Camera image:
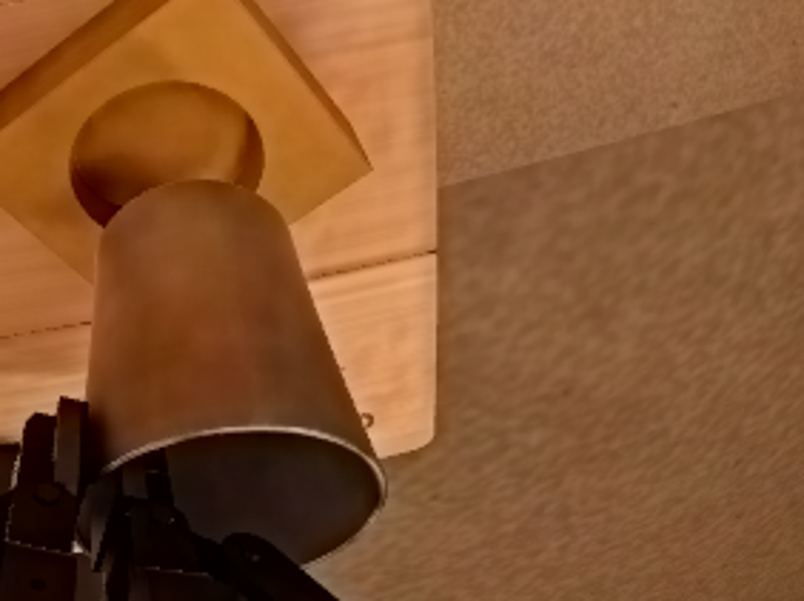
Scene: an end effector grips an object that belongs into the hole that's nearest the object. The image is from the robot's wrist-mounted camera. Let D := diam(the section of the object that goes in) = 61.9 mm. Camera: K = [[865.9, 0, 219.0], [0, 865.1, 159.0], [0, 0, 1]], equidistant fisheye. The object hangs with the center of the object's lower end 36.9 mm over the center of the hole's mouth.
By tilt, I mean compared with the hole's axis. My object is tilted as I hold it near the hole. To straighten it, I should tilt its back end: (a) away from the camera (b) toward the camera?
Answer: b
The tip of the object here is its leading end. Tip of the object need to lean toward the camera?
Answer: No
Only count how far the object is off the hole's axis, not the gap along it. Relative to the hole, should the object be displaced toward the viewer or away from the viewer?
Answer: Toward the viewer
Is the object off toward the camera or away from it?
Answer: away
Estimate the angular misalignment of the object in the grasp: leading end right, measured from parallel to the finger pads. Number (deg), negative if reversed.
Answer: -5
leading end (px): [193, 253]
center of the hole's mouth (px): [167, 167]
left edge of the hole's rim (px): [70, 182]
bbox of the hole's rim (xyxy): [69, 80, 263, 244]
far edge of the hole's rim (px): [179, 243]
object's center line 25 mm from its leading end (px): [201, 311]
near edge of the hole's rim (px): [153, 81]
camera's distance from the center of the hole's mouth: 29.2 cm
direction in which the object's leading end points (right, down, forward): [-0.11, -0.58, 0.81]
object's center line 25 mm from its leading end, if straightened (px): [203, 308]
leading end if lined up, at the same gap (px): [177, 235]
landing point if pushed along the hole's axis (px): [182, 185]
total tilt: 3 deg
